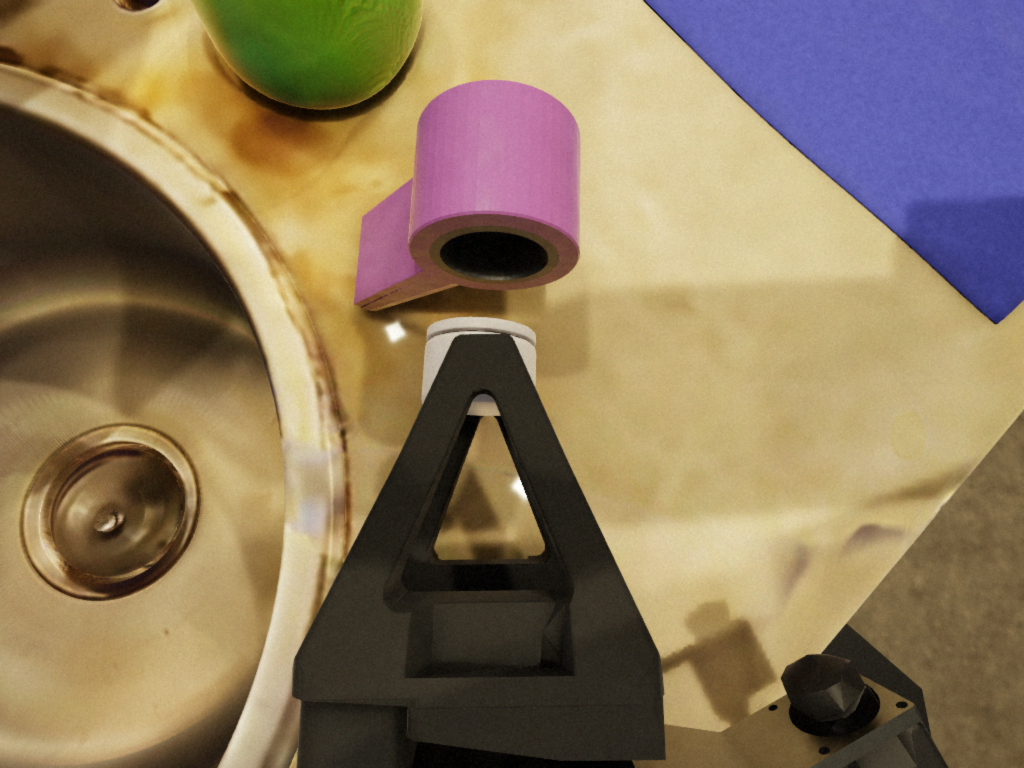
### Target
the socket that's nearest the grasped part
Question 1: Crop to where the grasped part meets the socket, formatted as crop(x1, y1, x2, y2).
crop(280, 210, 610, 540)
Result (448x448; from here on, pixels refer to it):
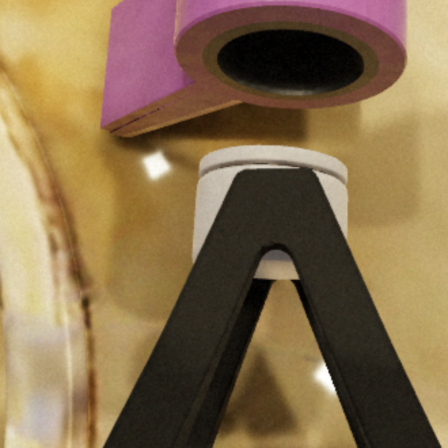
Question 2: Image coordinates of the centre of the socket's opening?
[291, 65]
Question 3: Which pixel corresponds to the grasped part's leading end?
[274, 168]
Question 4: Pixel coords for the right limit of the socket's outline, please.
[363, 70]
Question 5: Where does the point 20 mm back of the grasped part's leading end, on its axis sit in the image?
[269, 263]
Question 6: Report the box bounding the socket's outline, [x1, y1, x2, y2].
[217, 29, 364, 95]
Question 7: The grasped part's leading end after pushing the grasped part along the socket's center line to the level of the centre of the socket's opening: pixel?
[278, 63]
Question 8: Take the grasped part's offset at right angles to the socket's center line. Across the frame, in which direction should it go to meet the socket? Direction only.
right
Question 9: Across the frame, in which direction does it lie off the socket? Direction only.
left
